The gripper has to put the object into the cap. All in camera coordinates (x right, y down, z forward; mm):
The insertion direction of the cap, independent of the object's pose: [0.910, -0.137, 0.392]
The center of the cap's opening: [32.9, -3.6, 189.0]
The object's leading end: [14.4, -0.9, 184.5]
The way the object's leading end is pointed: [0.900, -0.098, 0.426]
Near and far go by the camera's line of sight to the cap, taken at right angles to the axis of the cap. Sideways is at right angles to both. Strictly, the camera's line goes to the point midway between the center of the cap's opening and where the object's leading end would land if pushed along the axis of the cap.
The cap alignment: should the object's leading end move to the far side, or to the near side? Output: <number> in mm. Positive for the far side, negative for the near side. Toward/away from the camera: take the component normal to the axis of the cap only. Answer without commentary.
-3.2
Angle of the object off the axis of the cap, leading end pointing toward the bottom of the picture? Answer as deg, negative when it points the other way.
2
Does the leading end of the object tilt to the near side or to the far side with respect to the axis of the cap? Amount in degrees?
2 degrees to the far side
